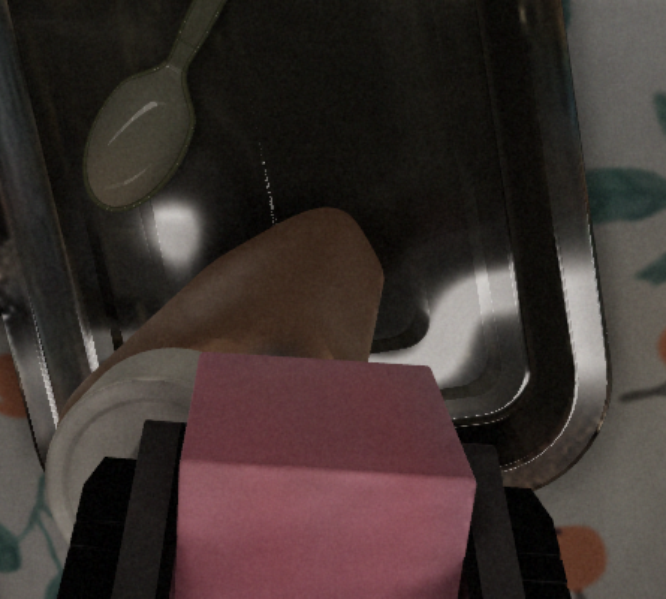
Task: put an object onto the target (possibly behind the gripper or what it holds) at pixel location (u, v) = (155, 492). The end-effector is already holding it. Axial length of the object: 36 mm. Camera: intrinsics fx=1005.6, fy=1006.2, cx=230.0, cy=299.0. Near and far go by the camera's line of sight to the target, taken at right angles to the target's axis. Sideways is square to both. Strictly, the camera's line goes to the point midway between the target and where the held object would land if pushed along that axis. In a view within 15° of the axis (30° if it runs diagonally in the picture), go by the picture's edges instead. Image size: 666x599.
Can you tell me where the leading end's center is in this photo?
[307, 454]
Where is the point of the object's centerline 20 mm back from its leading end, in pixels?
[312, 521]
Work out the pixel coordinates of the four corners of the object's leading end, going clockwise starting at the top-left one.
[199, 349], [431, 363], [408, 552], [191, 539]
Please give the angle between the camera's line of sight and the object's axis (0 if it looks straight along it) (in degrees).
27.3°
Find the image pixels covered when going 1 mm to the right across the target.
5.9
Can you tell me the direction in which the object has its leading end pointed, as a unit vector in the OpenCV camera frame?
[0.04, -0.32, 0.95]
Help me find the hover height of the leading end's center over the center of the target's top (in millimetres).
7 mm
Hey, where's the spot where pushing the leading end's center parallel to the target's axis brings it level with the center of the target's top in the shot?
[312, 439]
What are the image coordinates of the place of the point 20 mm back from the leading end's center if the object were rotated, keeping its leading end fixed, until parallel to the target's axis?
[291, 508]
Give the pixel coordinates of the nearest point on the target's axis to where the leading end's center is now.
[145, 508]
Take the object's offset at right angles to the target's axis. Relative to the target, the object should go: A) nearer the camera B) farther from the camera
B
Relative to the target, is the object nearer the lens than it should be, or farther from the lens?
Nearer
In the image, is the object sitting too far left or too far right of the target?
Right
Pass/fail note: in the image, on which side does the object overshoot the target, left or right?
Right
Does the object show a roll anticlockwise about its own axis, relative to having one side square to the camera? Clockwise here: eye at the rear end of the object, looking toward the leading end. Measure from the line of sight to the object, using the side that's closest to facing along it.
no
